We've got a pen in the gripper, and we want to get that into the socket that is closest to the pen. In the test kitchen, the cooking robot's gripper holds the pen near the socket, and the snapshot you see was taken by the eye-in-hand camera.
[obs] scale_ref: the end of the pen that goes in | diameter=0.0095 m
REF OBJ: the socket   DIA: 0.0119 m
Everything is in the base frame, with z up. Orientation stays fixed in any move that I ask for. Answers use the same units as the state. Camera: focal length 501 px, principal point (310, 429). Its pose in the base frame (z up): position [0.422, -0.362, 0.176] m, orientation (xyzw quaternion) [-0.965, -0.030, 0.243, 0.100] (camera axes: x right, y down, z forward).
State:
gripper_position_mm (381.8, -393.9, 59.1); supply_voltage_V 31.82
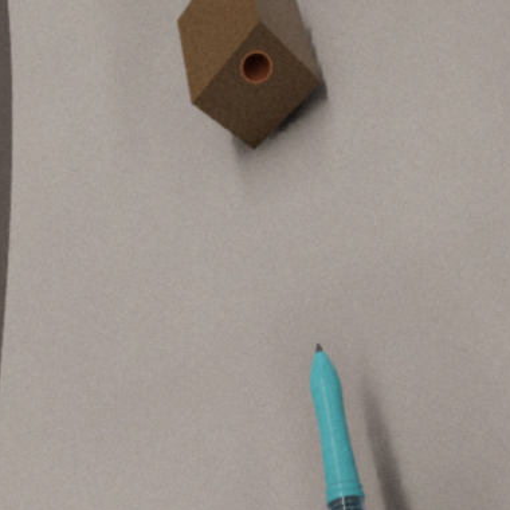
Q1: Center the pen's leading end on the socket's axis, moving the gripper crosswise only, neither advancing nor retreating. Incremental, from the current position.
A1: (-1.6, -0.6, -9.0)
